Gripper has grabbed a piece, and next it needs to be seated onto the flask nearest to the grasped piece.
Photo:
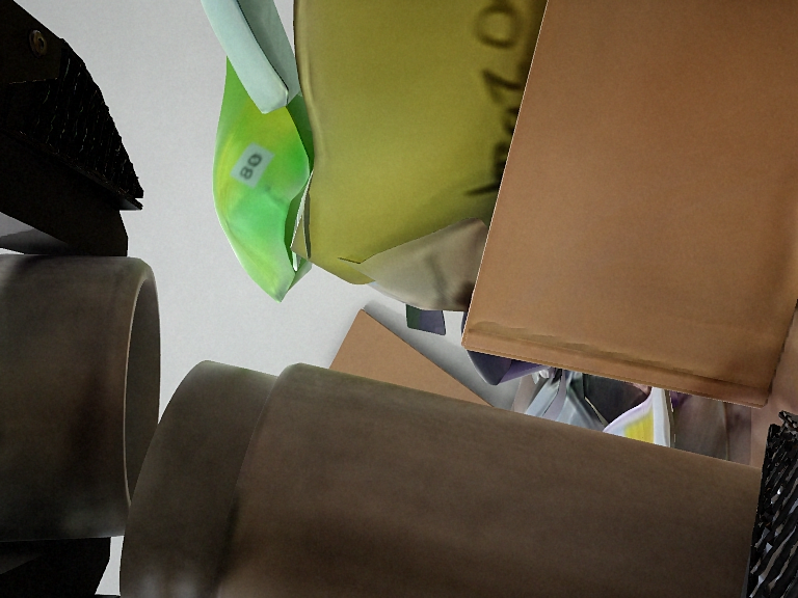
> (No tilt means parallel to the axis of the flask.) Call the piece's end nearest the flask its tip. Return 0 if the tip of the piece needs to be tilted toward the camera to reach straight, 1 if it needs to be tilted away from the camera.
0
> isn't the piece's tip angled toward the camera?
no
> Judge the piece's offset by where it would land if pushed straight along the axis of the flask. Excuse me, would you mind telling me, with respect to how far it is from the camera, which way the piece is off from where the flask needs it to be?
Too far from the camera
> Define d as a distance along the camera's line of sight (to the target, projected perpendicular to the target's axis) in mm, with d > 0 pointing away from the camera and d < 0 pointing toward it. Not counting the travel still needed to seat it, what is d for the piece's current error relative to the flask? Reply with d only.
7
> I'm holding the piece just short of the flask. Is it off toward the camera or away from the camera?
It's off away from the camera.
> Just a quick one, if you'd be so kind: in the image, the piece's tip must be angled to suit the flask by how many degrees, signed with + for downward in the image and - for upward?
+14°
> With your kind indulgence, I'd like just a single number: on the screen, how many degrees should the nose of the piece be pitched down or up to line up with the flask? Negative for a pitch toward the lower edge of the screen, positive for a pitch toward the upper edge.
-14°
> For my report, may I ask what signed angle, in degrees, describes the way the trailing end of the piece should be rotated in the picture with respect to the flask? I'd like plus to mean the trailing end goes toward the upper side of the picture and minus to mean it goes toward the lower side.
+14°
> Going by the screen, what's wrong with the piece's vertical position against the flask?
It's high
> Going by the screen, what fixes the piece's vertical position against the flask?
Bring it lower
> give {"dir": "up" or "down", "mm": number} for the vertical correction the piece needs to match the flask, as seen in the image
{"dir": "down", "mm": 17}
